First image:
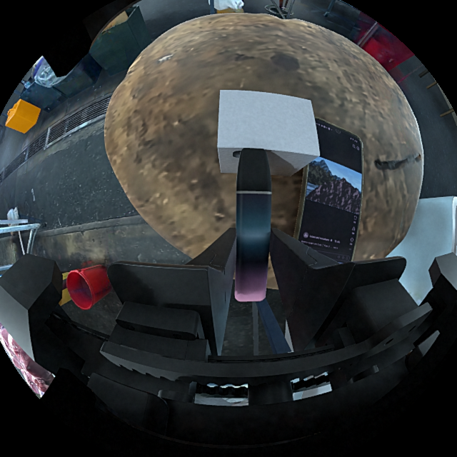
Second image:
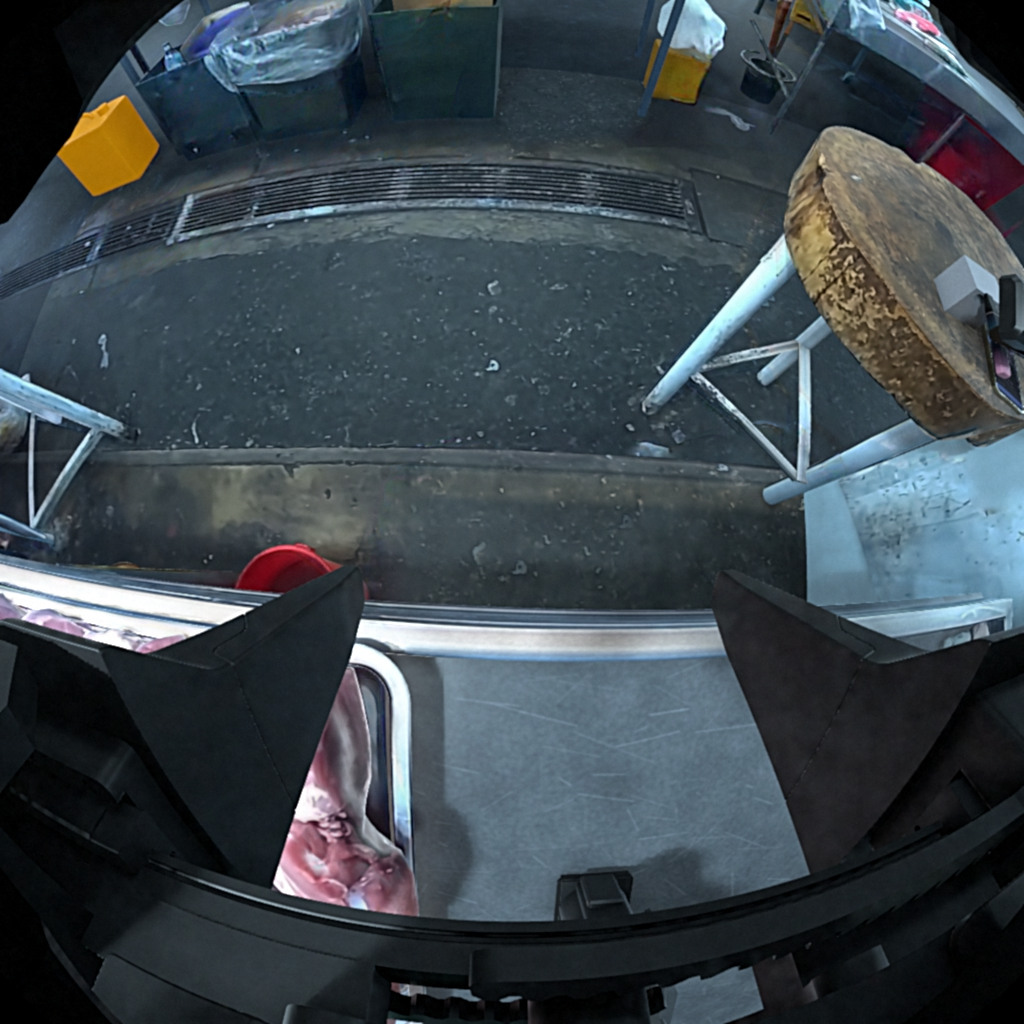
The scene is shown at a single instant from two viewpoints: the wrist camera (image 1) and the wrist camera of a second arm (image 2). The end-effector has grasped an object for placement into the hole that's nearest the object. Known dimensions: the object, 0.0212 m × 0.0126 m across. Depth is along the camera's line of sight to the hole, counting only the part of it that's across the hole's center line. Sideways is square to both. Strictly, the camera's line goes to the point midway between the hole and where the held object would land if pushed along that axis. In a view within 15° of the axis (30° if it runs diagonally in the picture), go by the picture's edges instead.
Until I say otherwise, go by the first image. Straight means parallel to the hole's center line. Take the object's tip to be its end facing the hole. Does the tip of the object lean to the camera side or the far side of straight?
It leans to the camera side, by 7°.
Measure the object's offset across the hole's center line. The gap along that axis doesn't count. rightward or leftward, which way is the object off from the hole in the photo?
rightward
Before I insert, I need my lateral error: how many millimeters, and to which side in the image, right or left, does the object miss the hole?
3.1 mm, right
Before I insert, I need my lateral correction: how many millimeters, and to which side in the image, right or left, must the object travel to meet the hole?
3.1 mm, left
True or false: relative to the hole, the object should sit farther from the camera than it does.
True
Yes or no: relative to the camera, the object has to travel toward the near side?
No
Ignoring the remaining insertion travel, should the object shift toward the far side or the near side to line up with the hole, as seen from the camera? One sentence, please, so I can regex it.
It should shift toward the far side.
